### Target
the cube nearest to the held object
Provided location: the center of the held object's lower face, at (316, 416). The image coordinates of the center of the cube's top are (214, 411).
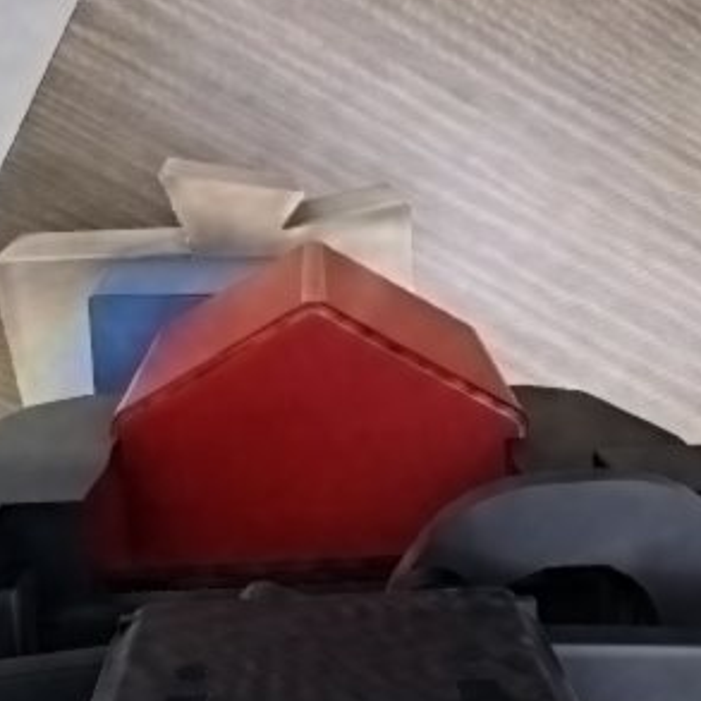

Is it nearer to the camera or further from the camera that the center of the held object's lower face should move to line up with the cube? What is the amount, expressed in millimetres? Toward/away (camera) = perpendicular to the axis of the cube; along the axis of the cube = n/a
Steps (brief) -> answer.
Leading end at (316, 416), cube at (214, 411)
Gap along the axis ≈ 3.9 mm
Pushed straight on, it lands at (314, 408)
Its miss has a component of 5.4 px further from the camera
Scale that way ≈ 7.51 px/mm
Offset = 5.4 / 7.51 = 0.7 mm
Final answer: 0.7 mm nearer
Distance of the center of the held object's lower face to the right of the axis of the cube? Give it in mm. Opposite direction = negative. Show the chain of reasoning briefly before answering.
Leading end at (316, 416), cube at (214, 411)
Gap along the axis ≈ 3.9 mm
Pushed straight on, it lands at (314, 408)
Its miss has a component of 100.5 px to the right
Scale that way ≈ 7.83 px/mm
Offset = 100.5 / 7.83 = 12.8 mm
Final answer: 12.8
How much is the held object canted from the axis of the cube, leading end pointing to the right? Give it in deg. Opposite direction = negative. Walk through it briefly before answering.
Leading end at (316, 416)
30 mm back along its center line: (318, 495)
If it were straight, that would be at (334, 496)
The difference has a component of 16.4 px to the left
At about 9.62 px/mm, that's 16.4 / 9.62 = 1.7 mm
Its tail end leans asin(1.7 / 30) = 3° that way, so its leading end points to the right
Final answer: 3
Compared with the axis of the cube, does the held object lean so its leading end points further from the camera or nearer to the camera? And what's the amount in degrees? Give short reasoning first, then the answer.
If it were straight, the held object would be seen about 16° from end-on
It's seen about 16° from end-on
Its tail end leans 16 - 16 = 0°
Final answer: 0 degrees
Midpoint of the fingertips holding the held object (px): (316, 480)
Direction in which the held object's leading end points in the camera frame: [-0.07, -0.30, 0.95]
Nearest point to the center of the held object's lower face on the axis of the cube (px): (213, 420)
